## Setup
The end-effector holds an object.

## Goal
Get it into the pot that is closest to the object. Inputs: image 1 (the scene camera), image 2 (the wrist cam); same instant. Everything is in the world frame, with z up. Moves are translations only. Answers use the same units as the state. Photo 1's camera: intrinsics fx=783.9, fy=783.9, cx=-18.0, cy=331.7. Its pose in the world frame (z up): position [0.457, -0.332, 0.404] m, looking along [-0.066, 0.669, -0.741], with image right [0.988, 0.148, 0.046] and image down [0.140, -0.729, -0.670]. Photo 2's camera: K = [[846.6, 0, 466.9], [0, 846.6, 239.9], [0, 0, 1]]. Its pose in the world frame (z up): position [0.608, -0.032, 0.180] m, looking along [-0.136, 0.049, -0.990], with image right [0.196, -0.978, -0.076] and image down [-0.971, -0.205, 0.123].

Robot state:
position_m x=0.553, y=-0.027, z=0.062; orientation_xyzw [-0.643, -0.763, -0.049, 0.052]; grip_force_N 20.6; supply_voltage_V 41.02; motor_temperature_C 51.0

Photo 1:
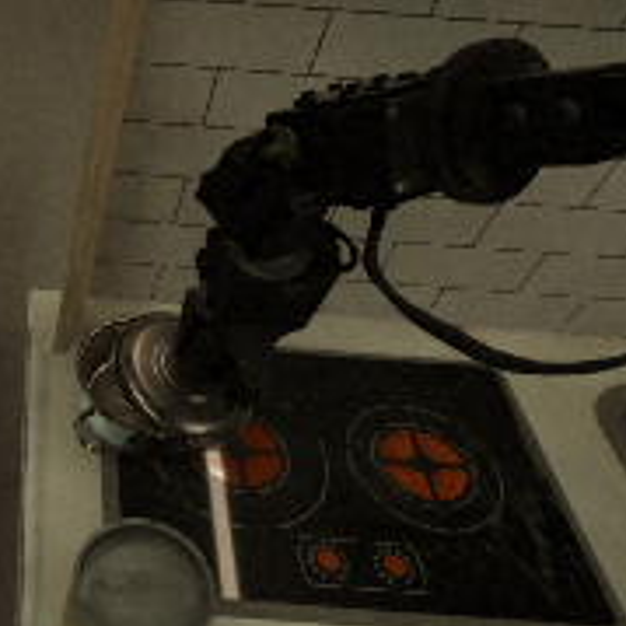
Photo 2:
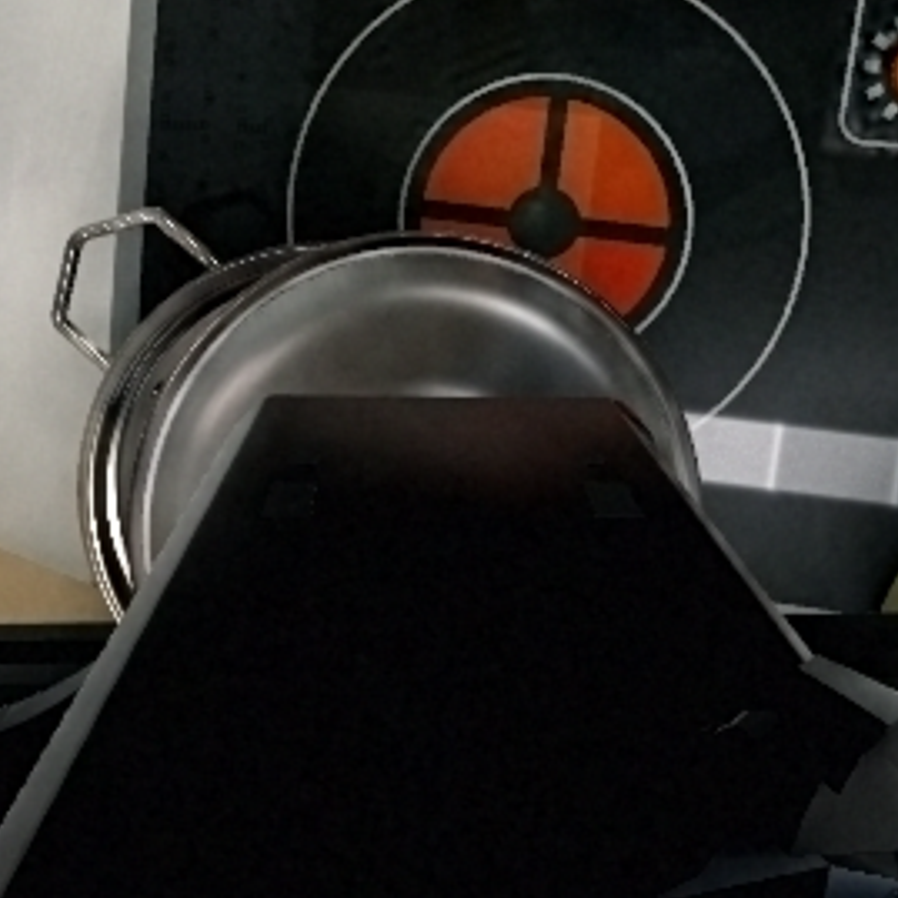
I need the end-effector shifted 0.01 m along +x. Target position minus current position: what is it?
x=0.010, y=0.000, z=0.000
